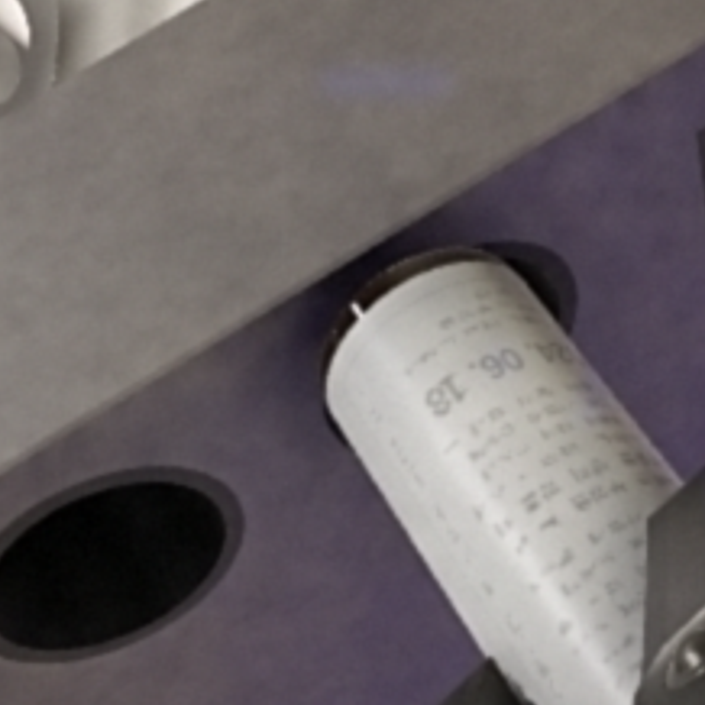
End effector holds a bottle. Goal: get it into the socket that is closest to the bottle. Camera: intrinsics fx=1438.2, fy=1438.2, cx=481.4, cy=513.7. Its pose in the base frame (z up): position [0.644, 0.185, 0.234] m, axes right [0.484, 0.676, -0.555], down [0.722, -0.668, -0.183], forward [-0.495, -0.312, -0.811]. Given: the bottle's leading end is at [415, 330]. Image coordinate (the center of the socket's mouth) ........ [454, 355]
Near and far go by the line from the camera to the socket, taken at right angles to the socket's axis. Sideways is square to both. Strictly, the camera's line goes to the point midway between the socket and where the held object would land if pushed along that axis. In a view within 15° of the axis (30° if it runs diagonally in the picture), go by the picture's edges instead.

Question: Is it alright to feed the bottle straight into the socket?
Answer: Not yet. Shift the bottle 1.9 mm right and 15.0 mm to the far side. Then slide it straight in.
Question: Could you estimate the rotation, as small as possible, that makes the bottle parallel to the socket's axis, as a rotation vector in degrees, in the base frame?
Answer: [0, 1, -1]
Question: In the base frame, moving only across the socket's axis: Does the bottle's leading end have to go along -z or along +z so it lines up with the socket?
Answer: -z
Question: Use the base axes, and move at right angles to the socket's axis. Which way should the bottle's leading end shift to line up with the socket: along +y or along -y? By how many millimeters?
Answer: 2.9 mm -y
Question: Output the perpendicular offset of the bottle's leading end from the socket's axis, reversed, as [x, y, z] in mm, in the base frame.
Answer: [0.0, -2.9, -14.8]
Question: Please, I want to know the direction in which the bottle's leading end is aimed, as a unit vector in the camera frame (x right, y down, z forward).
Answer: [-0.48, -0.71, 0.51]
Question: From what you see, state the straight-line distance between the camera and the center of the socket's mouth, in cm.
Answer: 16.6 cm
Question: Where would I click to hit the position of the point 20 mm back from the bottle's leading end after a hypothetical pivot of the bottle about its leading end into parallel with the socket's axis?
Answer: [510, 466]
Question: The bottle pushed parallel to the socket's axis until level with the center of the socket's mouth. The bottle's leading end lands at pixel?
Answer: [392, 298]
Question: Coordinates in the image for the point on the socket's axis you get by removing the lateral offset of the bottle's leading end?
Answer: [476, 386]
